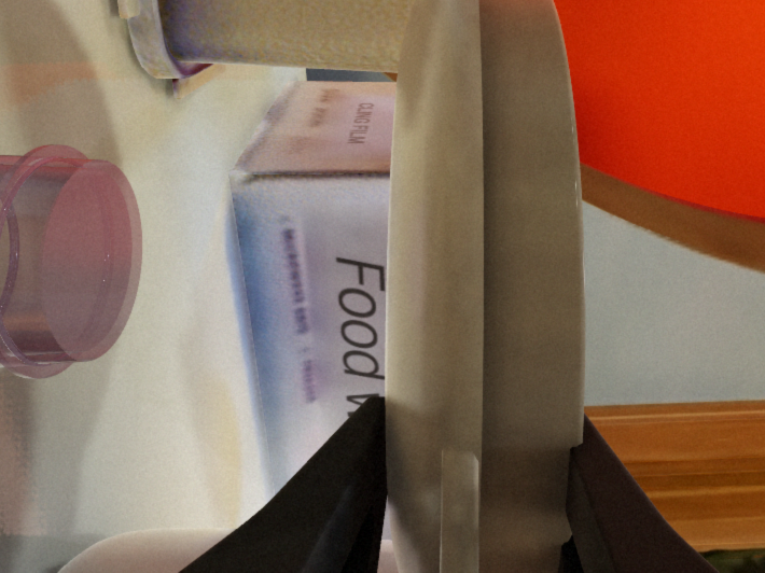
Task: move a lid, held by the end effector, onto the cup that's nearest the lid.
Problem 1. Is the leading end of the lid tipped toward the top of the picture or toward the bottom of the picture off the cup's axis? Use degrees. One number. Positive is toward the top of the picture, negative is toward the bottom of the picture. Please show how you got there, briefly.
Leading end at (403, 274)
20 mm back along its center line: (496, 274)
If it were straight, that would be at (496, 273)
The difference has a component of 1.1 px toward the bottom of the picture
At about 4.71 px/mm, that's 1.1 / 4.71 = 0.2 mm
Its rear end leans asin(0.2 / 20) = 1° that way, so its leading end points toward the top of the picture
Answer: 1

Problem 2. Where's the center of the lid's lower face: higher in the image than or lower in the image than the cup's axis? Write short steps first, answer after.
Leading end at (403, 274), cup at (99, 258)
Gap along the axis ≈ 60.8 mm
Pushed straight on, it lands at (106, 277)
Its miss has a component of 19.6 px toward the bottom of the picture
Scale that way ≈ 4.97 px/mm
Offset = 19.6 / 4.97 = 3.9 mm
Answer: lower

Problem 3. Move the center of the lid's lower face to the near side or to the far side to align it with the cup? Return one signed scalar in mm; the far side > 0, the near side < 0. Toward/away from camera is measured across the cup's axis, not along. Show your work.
Leading end at (403, 274), cup at (99, 258)
Gap along the axis ≈ 60.8 mm
Pushed straight on, it lands at (106, 277)
Its miss has a component of 8.4 px to the far side
Scale that way ≈ 2.39 px/mm
Offset = 8.4 / 2.39 = 3.5 mm
Answer: -3.5
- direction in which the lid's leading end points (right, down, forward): [-1.00, -0.01, -0.08]
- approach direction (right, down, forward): [-1.00, 0.00, -0.07]
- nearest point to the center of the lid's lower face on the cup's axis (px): (402, 255)
